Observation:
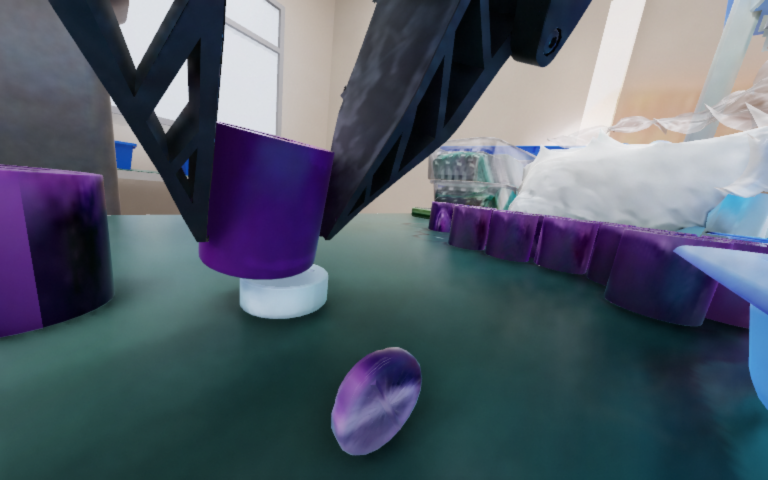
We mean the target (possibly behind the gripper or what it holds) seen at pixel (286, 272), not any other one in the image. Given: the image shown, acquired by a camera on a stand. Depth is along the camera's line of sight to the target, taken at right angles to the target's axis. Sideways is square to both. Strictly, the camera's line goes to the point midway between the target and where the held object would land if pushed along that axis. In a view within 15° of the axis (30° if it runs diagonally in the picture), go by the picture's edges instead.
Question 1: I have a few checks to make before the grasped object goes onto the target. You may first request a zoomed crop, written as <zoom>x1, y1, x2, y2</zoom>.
<zoom>70, 70, 350, 350</zoom>
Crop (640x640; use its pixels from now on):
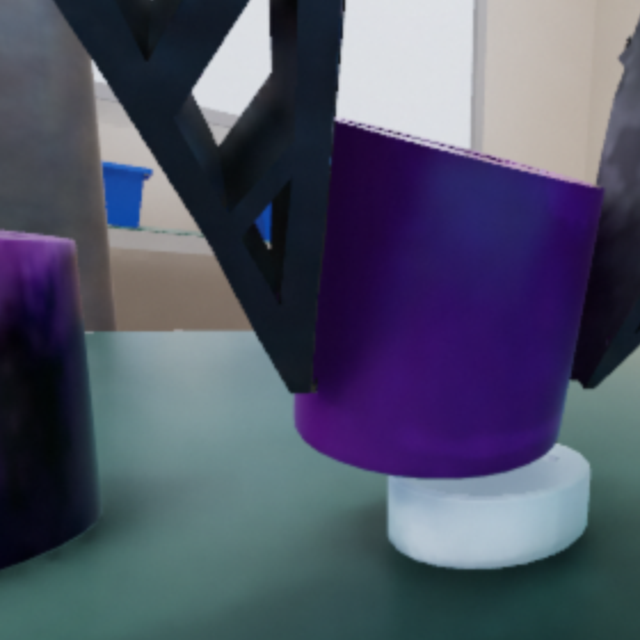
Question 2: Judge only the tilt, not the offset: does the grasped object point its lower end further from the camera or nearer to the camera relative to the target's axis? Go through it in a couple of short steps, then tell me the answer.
If it were straight, the grasped object would be seen about 74° from end-on
It's seen about 64° from end-on
Its tail end leans 74 - 64 = 10° nearer to the camera, so its lower end points further from the camera
Final answer: further
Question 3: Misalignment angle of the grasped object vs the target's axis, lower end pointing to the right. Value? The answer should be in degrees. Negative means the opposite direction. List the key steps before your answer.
Lower end at (439, 419)
30 mm back along its center line: (469, 152)
If it were straight, that would be at (444, 149)
The difference has a component of 26.8 px to the right
At about 10.77 px/mm, that's 26.8 / 10.77 = 2.5 mm
Its tail end leans asin(2.5 / 30) = 5° that way, so its lower end points to the left
Final answer: -5
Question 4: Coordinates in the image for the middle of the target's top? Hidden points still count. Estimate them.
(495, 462)
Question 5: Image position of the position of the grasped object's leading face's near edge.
(429, 480)
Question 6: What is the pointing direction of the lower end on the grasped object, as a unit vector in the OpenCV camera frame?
[-0.25, 0.92, 0.31]
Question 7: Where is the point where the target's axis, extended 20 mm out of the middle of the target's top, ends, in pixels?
(501, 299)
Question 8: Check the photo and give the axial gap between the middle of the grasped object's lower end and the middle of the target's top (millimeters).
5.3 mm
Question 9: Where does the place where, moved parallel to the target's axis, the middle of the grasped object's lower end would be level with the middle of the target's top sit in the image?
(438, 462)
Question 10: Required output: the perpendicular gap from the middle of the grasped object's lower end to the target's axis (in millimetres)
6.3 mm
